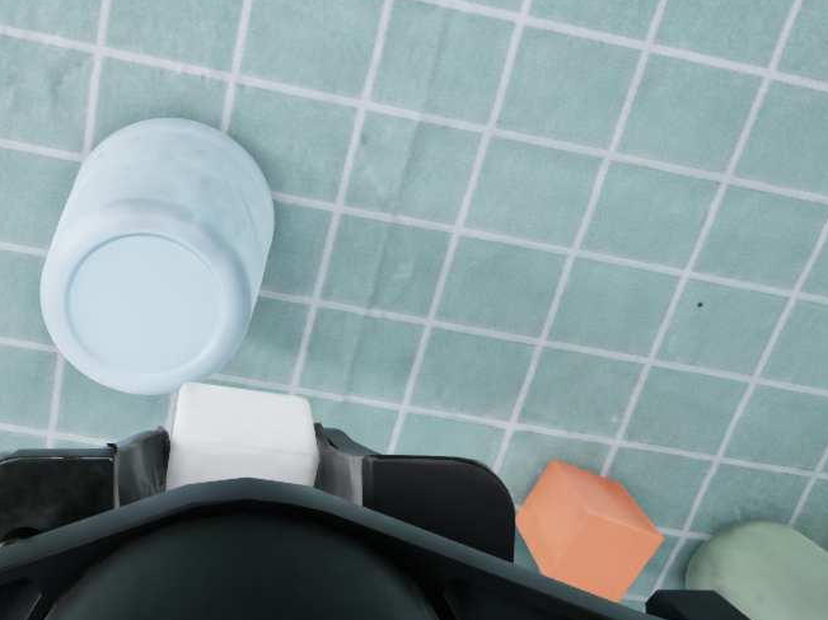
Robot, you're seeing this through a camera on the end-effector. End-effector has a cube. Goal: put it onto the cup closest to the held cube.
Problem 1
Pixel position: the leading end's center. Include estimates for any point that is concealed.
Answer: (236, 442)
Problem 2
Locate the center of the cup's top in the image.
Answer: (145, 307)
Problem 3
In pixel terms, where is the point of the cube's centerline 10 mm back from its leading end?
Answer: (236, 465)
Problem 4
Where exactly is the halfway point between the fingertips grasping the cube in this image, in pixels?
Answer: (235, 475)
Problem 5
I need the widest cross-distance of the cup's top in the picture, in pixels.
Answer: 204
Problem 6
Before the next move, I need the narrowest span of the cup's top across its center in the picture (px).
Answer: 184
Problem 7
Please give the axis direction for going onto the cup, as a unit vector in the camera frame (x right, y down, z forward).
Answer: [-0.03, -0.32, 0.95]
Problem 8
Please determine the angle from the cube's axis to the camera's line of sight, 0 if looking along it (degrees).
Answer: 34
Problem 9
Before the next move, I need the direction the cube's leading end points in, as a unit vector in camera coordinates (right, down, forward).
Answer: [-0.03, -0.33, 0.94]
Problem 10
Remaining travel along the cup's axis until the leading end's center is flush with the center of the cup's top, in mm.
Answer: 14.8 mm
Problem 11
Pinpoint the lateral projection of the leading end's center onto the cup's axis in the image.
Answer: (137, 330)
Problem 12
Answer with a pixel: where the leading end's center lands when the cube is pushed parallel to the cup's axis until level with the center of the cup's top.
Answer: (236, 412)
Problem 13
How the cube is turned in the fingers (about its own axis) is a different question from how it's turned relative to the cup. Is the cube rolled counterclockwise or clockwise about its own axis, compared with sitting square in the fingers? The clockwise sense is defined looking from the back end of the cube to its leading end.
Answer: Clockwise
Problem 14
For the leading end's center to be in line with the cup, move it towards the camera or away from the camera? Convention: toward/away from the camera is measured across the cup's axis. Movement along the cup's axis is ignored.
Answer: Towards
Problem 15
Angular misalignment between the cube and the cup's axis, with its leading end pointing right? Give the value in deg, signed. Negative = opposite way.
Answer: 0
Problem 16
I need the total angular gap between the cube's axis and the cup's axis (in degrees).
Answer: 0
